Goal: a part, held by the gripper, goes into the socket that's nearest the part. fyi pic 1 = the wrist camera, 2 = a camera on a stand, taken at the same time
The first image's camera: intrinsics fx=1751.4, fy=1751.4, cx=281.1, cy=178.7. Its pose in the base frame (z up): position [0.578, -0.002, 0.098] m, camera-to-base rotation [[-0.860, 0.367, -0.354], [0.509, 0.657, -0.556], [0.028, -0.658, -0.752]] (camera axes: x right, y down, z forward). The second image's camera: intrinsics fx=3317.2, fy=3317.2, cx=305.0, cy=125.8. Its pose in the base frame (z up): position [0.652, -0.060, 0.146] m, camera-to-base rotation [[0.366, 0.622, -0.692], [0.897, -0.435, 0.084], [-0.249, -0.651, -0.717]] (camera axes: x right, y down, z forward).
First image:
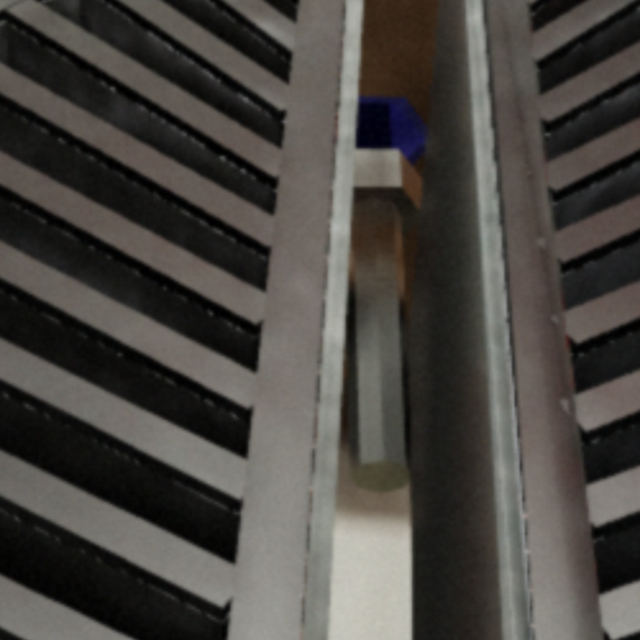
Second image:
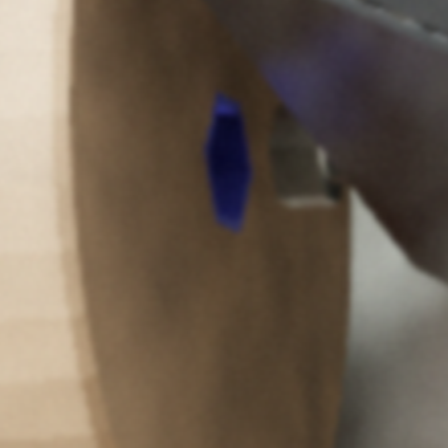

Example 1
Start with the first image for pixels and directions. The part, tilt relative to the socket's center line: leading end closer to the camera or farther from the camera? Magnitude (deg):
1.1 deg closer
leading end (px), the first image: [370, 178]
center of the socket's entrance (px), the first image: [365, 139]
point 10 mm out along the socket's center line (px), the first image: [370, 295]
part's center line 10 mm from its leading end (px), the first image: [376, 344]
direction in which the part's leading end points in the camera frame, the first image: [0.00, -0.77, 0.64]
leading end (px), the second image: [283, 155]
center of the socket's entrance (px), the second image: [228, 162]
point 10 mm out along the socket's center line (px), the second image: [431, 151]
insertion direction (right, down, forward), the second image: [-0.96, 0.05, 0.28]
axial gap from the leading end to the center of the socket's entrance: 2.7 mm
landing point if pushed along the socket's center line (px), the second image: [229, 158]
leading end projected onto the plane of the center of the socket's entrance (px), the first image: [369, 138]
